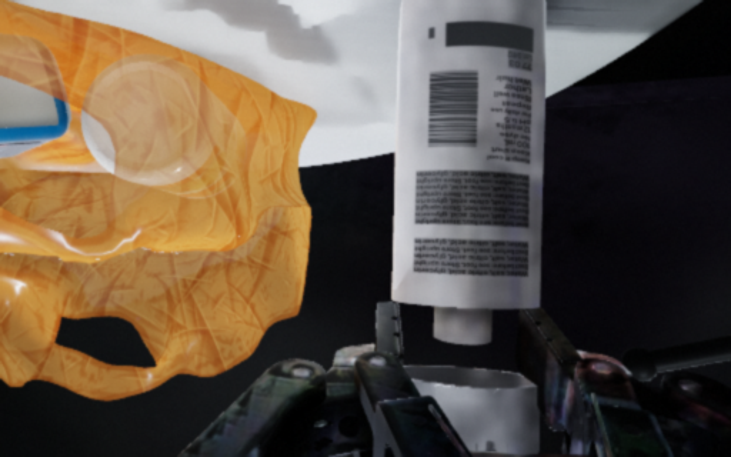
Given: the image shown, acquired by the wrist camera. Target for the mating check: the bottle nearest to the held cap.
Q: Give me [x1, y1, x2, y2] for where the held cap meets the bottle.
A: [360, 227, 590, 457]
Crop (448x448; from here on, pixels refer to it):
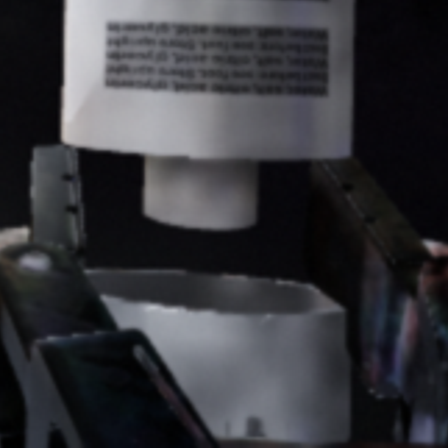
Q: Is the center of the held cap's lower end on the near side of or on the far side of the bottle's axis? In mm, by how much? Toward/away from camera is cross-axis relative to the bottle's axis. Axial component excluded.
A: Unclear from this view: probably between 7 mm to the near side and 4 mm to the far side. A closer look or another angle would help.
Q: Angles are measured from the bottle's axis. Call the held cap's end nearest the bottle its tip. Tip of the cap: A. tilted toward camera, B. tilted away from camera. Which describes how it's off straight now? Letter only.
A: B
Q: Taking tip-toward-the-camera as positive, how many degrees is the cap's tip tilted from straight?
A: -3 degrees
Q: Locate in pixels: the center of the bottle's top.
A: [199, 217]
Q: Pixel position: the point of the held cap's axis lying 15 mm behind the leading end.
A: [196, 384]
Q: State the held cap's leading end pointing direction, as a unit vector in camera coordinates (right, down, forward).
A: [0.05, -0.99, 0.09]
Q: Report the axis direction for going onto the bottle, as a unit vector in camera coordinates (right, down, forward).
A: [0.03, -1.00, 0.03]
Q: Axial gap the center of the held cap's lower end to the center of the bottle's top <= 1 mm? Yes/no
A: no
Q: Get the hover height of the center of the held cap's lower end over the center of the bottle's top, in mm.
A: 11 mm
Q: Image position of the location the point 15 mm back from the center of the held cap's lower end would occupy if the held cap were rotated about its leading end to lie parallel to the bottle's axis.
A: [197, 382]
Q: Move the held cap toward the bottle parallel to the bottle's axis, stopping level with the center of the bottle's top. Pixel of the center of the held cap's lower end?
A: [201, 218]
